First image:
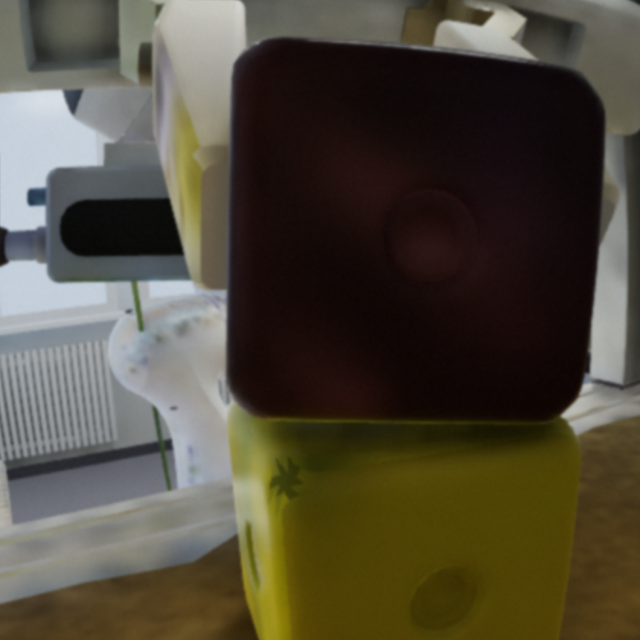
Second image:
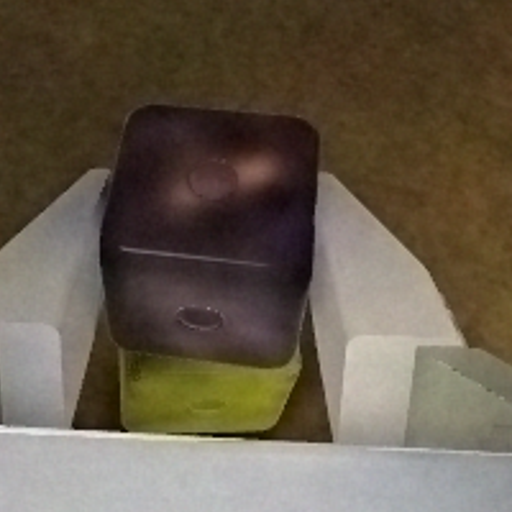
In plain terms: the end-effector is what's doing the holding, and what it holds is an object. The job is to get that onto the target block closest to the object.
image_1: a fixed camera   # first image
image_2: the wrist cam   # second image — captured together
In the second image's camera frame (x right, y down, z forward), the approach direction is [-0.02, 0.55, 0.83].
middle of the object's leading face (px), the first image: (385, 380)
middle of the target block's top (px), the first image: (388, 399)
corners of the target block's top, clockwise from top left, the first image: (231, 382), (449, 361), (586, 420), (282, 464)
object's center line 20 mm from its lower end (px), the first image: (395, 211)
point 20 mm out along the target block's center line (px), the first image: (385, 230)
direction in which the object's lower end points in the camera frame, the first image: [-0.03, 0.96, 0.27]
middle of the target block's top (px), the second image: (206, 293)
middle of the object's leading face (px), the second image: (209, 288)
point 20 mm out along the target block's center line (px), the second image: (215, 242)
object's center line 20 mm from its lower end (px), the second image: (211, 231)
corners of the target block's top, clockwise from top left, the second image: (121, 226), (277, 222), (300, 367), (128, 373)
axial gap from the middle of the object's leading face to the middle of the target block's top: 2.3 mm
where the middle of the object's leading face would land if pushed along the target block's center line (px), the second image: (208, 293)
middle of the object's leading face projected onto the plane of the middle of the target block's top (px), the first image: (386, 399)
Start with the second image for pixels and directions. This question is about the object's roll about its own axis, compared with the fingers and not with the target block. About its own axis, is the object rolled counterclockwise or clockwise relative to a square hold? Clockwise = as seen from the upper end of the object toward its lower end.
clockwise
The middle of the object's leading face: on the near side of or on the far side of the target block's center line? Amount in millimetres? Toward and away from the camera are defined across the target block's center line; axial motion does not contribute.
0.1 mm to the far side
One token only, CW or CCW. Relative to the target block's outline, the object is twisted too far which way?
CW
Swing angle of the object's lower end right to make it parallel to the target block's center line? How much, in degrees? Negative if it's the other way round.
-4
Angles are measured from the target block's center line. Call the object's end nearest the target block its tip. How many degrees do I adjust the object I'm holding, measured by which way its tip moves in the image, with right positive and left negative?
-4°
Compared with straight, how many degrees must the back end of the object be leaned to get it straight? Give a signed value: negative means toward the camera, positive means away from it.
-2°
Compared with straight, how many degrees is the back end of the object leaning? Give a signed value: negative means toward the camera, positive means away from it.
+2°
